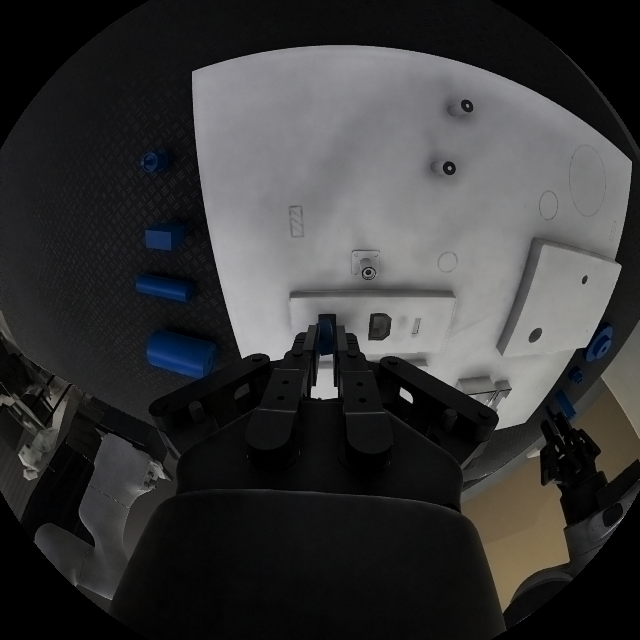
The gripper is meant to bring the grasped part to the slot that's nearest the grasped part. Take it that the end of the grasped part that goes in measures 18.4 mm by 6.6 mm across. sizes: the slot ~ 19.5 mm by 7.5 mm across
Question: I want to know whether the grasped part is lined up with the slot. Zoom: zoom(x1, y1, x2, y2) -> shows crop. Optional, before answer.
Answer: zoom(270, 300, 370, 400)
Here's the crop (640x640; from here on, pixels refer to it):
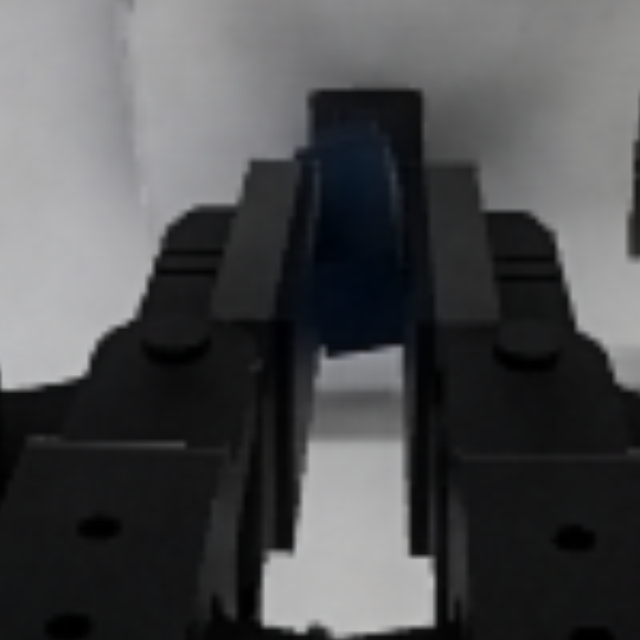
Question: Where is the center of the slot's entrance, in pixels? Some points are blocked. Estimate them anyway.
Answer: (368, 182)
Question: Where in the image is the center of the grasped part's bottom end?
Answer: (363, 200)
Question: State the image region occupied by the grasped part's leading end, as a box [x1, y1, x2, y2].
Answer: [314, 116, 410, 281]
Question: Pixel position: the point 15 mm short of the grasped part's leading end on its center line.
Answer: (361, 257)
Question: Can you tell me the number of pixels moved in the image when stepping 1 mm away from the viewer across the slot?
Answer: 7.3
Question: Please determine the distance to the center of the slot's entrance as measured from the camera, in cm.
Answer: 17.5 cm
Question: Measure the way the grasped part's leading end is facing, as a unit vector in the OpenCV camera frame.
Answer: [0.04, -0.33, 0.94]
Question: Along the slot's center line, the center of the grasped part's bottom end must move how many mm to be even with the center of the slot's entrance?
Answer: 3 mm
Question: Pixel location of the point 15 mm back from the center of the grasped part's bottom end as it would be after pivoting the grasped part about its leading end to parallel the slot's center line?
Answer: (360, 290)
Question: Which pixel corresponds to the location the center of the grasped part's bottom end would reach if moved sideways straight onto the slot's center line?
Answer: (367, 200)
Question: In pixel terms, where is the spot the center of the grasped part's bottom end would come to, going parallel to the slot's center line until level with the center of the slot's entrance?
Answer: (364, 182)
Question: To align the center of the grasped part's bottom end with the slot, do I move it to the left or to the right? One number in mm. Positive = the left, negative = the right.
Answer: 0
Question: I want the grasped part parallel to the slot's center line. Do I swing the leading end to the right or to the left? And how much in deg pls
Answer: 0°
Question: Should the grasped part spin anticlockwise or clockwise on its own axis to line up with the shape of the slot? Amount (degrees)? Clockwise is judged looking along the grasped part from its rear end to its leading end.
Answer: 11° clockwise
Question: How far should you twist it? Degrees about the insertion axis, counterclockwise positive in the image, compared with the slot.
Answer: -11
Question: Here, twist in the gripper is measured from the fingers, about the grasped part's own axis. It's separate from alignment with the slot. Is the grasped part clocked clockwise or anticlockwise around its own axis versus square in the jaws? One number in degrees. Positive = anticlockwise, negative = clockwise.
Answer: 13
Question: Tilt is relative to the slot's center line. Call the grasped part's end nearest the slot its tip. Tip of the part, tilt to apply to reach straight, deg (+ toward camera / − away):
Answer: 15°
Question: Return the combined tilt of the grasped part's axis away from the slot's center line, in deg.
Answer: 15
